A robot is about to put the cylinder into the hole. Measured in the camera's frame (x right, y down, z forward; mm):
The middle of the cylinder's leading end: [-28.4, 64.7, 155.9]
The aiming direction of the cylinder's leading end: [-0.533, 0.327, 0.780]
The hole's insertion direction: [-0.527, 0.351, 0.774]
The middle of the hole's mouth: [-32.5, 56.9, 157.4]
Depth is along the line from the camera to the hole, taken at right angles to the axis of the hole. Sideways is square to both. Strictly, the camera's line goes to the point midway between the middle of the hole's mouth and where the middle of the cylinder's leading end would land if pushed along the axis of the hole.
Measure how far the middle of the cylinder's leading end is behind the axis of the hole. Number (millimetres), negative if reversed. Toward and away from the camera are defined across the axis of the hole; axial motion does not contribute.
3
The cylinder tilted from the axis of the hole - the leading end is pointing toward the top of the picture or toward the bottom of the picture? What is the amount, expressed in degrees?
1.4° up
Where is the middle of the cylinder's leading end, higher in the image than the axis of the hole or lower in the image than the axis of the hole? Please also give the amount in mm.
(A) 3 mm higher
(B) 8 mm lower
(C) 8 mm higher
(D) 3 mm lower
B
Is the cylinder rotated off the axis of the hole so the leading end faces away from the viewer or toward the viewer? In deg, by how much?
0.2° toward
